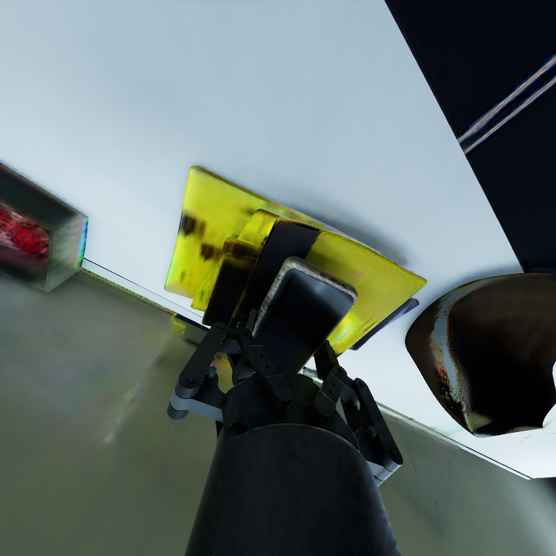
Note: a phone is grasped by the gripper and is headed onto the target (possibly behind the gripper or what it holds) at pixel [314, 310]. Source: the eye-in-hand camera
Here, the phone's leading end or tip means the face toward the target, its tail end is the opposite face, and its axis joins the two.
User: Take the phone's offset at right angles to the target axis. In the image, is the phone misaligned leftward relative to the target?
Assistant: Yes
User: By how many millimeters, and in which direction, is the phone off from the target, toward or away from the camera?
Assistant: 8 mm toward the camera
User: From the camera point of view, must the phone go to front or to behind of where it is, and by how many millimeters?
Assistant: To behind, 8 mm
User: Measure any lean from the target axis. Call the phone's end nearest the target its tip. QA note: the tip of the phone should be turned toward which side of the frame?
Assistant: Left
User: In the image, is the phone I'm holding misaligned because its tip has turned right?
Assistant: Yes
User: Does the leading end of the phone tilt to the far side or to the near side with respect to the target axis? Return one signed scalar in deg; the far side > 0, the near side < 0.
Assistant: 10
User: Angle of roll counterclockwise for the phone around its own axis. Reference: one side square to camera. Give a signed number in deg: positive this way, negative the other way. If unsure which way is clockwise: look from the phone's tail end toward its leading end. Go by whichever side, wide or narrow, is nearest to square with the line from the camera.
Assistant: -22
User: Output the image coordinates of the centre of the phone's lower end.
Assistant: (288, 329)
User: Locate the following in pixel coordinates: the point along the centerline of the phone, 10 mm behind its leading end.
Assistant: (287, 336)
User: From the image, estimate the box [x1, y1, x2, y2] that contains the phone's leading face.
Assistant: [233, 252, 362, 381]
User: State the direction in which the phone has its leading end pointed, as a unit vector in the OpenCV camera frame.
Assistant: [0.10, -0.46, 0.88]
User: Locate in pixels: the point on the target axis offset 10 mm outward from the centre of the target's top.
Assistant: (315, 316)
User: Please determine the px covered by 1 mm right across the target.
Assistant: 0.8
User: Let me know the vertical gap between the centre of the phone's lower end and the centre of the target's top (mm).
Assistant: 31 mm
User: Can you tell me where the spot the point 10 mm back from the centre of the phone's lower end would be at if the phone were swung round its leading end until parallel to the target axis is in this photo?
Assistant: (288, 337)
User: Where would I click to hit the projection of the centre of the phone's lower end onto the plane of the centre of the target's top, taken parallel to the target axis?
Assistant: (287, 308)
